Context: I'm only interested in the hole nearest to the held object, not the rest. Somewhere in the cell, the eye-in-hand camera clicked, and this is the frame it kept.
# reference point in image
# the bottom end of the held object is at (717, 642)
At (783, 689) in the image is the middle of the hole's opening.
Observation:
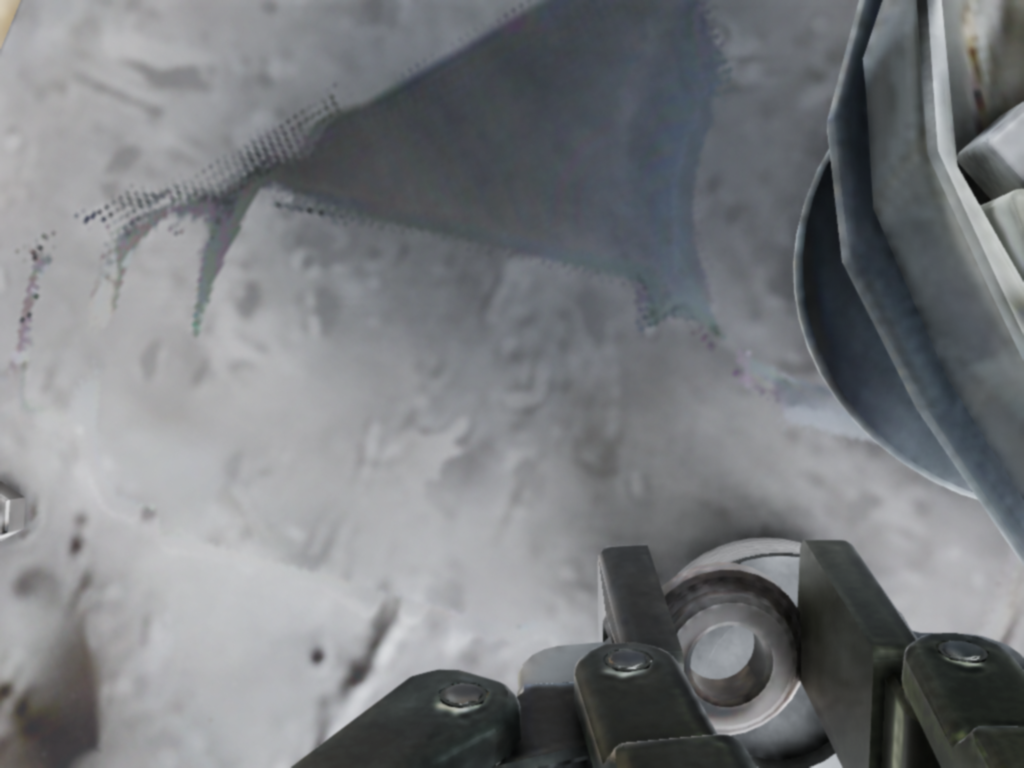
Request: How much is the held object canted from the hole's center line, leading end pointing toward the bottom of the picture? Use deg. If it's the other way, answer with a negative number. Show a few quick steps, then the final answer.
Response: Leading end at (717, 642)
10 mm back along its center line: (729, 663)
If it were straight, that would be at (723, 657)
The difference has a component of 6.8 px toward the bottom of the picture
At about 6.97 px/mm, that's 6.8 / 6.97 = 1.0 mm
Its tail end leans asin(1.0 / 10) = 6° that way, so its leading end points toward the top of the picture
Final answer: -6

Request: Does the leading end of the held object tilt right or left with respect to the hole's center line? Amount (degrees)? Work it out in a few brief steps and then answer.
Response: Leading end at (717, 642)
10 mm back along its center line: (729, 663)
If it were straight, that would be at (723, 657)
The difference has a component of 6.5 px right
At about 7.04 px/mm, that's 6.5 / 7.04 = 0.9 mm
Its tail end leans asin(0.9 / 10) = 5° that way, so its leading end points left
Final answer: left, 5°

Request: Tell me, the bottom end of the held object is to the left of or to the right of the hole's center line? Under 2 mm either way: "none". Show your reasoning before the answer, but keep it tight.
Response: Leading end at (717, 642), hole at (783, 689)
Gap along the axis ≈ 9.1 mm
Pushed straight in, it lands at (712, 630)
Its miss has a component of 71.1 px left
Scale that way ≈ 6.34 px/mm
Offset = 71.1 / 6.34 = 11.2 mm
Final answer: left

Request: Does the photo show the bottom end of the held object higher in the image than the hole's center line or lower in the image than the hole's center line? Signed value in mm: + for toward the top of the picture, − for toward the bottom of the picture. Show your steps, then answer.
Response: Leading end at (717, 642), hole at (783, 689)
Gap along the axis ≈ 9.1 mm
Pushed straight in, it lands at (712, 630)
Its miss has a component of 58.3 px toward the top of the picture
Scale that way ≈ 6.26 px/mm
Offset = 58.3 / 6.26 = 9.3 mm
Final answer: 9.3

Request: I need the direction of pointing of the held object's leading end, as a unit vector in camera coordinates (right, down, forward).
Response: [0.00, -0.08, 1.00]

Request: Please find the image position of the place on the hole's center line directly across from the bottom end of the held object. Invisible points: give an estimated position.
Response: (792, 705)
